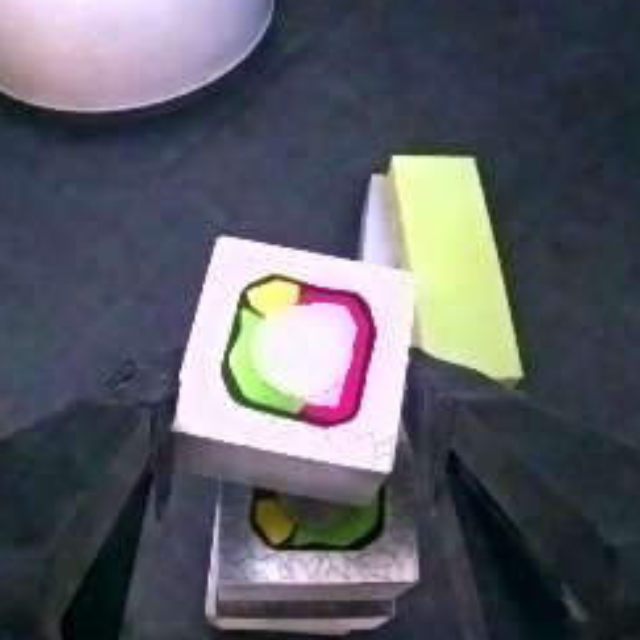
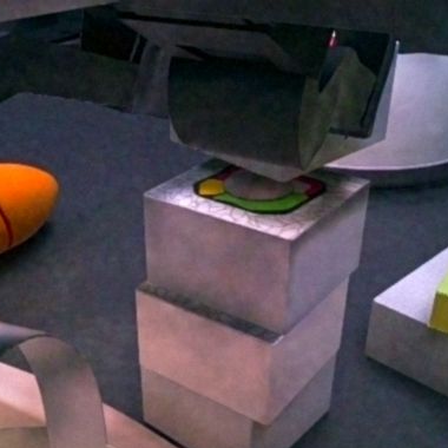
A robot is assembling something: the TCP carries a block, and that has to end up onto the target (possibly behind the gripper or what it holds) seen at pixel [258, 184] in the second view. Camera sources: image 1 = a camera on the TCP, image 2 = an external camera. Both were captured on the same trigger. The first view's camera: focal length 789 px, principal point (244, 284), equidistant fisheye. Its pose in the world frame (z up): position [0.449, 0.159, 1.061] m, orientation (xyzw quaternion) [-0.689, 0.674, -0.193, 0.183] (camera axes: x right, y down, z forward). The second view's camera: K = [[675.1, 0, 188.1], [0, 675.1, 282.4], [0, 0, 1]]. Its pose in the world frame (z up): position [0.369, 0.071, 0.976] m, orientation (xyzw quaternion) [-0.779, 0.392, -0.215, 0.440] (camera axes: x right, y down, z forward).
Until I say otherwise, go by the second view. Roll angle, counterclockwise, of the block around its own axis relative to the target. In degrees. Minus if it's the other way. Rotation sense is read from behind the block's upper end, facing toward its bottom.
-11
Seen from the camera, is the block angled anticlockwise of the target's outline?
No
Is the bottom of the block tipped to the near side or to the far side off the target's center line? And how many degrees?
far side, 1°
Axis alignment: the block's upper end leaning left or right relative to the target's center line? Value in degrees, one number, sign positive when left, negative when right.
0
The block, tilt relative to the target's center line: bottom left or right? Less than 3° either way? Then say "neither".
neither
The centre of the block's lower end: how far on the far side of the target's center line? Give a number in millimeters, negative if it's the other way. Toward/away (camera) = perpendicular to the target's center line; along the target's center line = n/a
+17.7
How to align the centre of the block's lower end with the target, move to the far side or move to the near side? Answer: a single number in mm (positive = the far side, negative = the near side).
-17.7
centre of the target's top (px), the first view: (318, 489)
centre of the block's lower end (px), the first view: (289, 398)
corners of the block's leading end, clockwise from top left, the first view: (218, 296), (394, 331), (367, 509), (173, 470)
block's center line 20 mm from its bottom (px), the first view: (298, 355)
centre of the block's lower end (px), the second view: (276, 142)
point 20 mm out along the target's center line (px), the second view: (263, 95)
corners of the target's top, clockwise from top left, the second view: (140, 191), (233, 144), (373, 177), (292, 239)
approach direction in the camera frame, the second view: [0.01, 0.85, 0.52]
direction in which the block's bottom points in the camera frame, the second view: [0.02, 0.85, 0.53]
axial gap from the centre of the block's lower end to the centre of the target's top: 3.7 mm
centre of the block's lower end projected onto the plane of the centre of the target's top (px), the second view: (275, 156)
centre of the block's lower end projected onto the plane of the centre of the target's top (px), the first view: (288, 405)
